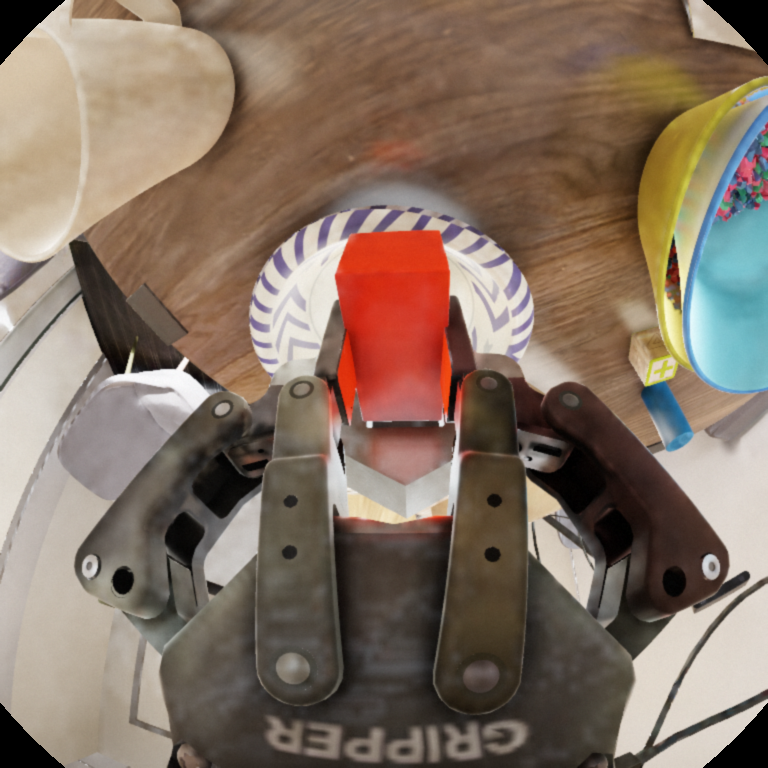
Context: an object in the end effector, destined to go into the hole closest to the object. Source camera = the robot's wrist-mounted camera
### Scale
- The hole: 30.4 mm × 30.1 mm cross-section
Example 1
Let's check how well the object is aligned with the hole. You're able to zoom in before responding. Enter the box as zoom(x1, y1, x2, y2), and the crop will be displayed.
zoom(230, 160, 560, 490)
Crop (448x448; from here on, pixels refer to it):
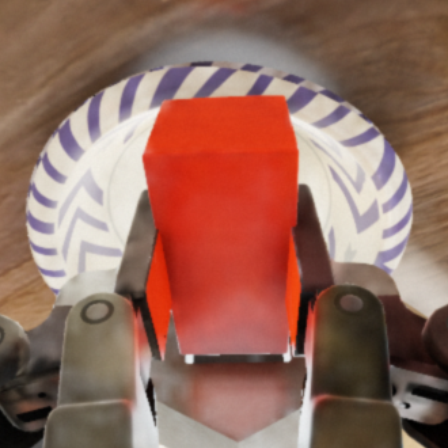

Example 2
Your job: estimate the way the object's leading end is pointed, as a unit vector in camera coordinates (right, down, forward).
[0.08, 0.70, 0.71]

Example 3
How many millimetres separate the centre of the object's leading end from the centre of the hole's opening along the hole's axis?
6 mm

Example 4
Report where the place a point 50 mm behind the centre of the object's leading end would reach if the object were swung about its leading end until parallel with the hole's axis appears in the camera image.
[226, 163]

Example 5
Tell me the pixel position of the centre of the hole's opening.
[237, 322]

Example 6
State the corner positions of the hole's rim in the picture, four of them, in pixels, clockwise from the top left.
[189, 288], [283, 286], [291, 361], [183, 363]

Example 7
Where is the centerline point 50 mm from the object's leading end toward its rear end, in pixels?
[223, 161]

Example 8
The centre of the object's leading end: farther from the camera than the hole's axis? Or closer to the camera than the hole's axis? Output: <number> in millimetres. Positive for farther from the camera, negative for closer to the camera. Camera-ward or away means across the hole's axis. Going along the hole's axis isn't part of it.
-3

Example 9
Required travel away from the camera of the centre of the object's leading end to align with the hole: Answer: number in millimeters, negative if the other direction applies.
+3

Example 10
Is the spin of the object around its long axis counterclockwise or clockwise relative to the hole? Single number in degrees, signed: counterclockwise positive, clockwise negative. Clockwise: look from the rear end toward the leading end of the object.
-2

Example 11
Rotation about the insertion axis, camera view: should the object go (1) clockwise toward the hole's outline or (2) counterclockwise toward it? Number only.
2

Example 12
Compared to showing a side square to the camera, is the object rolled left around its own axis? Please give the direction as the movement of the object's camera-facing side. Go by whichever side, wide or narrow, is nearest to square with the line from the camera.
Yes

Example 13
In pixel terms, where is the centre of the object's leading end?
[234, 315]
